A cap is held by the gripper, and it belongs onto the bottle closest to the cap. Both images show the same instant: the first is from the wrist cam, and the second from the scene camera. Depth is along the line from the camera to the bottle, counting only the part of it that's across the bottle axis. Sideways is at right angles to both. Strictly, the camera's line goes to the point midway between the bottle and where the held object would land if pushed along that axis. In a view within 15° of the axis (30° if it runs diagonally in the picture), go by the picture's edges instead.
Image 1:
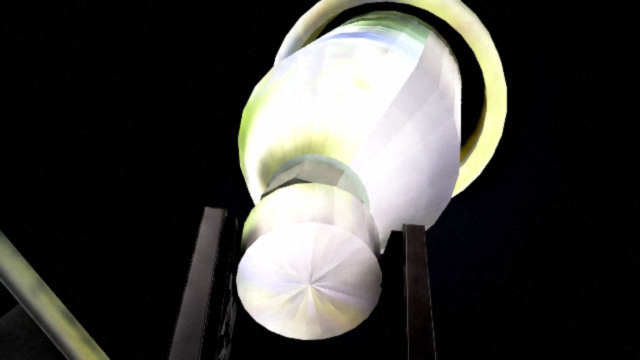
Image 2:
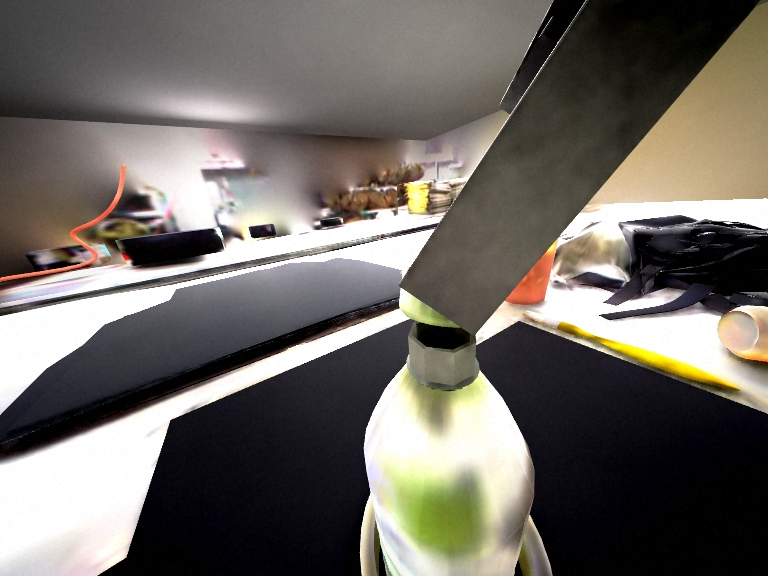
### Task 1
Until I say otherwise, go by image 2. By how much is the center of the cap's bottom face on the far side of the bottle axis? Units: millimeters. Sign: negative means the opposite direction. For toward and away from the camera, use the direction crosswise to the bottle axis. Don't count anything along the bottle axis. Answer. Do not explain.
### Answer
2.8
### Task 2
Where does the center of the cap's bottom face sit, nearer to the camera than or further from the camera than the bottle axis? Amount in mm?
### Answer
Further, 2.8 mm
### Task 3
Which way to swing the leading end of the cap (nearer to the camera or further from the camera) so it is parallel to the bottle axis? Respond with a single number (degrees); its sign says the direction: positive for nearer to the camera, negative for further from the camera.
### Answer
-13
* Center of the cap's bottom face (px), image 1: (310, 237)
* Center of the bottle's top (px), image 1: (303, 227)
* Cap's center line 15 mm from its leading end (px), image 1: (309, 279)
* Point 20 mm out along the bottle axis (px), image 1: (278, 269)
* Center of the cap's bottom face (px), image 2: (439, 314)
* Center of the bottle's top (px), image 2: (442, 331)
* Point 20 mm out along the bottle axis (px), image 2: (442, 277)
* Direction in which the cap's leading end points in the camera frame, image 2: [-0.07, 0.98, 0.17]
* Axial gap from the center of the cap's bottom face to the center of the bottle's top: 5.2 mm
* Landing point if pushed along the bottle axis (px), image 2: (439, 327)
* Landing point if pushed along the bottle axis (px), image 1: (315, 227)
